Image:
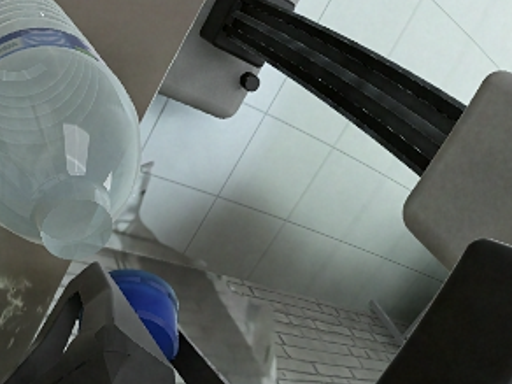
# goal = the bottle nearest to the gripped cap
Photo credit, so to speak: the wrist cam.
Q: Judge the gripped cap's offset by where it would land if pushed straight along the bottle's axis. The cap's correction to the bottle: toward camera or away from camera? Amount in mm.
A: Toward camera, 22.5 mm.
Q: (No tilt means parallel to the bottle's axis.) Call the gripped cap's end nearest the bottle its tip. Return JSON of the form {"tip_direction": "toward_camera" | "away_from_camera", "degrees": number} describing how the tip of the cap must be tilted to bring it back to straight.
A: {"tip_direction": "toward_camera", "degrees": 4.7}
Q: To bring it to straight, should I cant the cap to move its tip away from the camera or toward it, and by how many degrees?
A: Tip toward the camera, 4.7°
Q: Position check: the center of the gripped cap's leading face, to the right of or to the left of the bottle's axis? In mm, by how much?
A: Right, 7.9 mm
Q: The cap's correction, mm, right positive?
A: -7.9 mm
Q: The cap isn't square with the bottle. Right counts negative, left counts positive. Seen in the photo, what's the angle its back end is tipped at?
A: 14.7°
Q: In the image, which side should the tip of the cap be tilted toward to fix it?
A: Left
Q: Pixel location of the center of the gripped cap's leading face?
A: (128, 308)
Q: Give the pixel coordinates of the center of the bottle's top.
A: (77, 230)
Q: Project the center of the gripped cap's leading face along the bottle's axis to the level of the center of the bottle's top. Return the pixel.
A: (113, 268)
